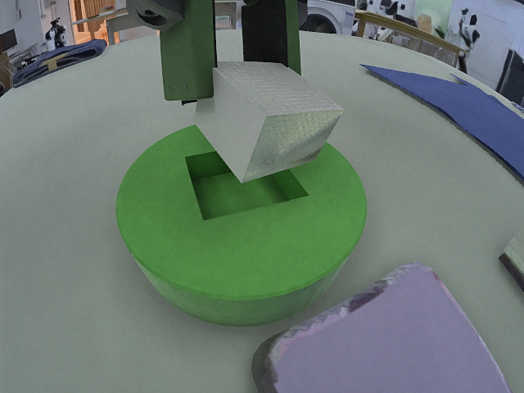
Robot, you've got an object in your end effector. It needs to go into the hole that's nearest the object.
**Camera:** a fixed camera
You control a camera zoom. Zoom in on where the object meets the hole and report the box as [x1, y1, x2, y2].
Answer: [170, 0, 430, 260]
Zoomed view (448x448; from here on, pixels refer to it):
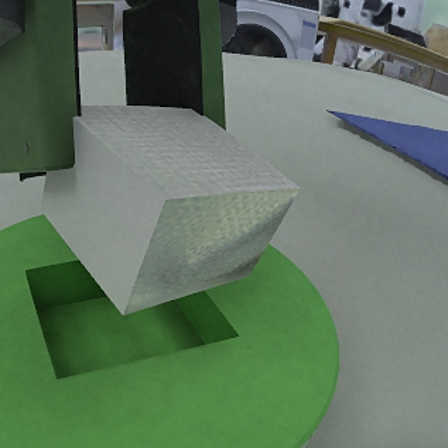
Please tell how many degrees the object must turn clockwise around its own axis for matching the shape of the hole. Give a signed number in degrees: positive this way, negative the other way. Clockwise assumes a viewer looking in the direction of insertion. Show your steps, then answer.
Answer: Across its bottom, its midline runs from (109, 199) to (191, 294)
Matched to the hole, that would run from (126, 198) to (172, 297)
So it's rolled about 16° counterclockwise
Answer: 16
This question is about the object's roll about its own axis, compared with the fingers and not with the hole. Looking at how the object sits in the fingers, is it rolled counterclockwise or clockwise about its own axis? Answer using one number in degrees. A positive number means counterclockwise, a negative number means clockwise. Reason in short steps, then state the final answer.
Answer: Across its bottom, its midline runs from (109, 199) to (191, 294)
Square in the fingers, that would run from (106, 199) to (194, 293)
So it's rolled about 3° clockwise
Answer: -3
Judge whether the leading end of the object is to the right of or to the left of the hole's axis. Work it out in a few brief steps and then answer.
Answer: Bottom at (146, 241), hole at (122, 299)
Gap along the axis ≈ 13.3 mm
Pushed straight in, it lands at (144, 297)
Its miss has a component of 22.3 px right
Scale that way ≈ 4.98 px/mm
Offset = 22.3 / 4.98 = 4.5 mm
Answer: right
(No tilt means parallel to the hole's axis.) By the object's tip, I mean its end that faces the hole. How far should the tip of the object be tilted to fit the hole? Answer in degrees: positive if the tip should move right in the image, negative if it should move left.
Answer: +14°
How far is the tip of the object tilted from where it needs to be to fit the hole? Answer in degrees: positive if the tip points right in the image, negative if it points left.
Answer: -14°
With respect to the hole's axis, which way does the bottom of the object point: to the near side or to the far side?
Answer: far side
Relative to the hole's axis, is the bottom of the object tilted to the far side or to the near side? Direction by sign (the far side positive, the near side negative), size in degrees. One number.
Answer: 6
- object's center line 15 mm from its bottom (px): (173, 172)
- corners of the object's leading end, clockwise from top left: (41, 209), (166, 192), (248, 276), (117, 317)
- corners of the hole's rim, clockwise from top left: (25, 270), (172, 244), (238, 336), (49, 381)
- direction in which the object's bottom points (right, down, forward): [-0.30, 0.61, 0.74]
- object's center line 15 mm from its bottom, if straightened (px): (150, 165)
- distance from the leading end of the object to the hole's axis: 4.5 mm
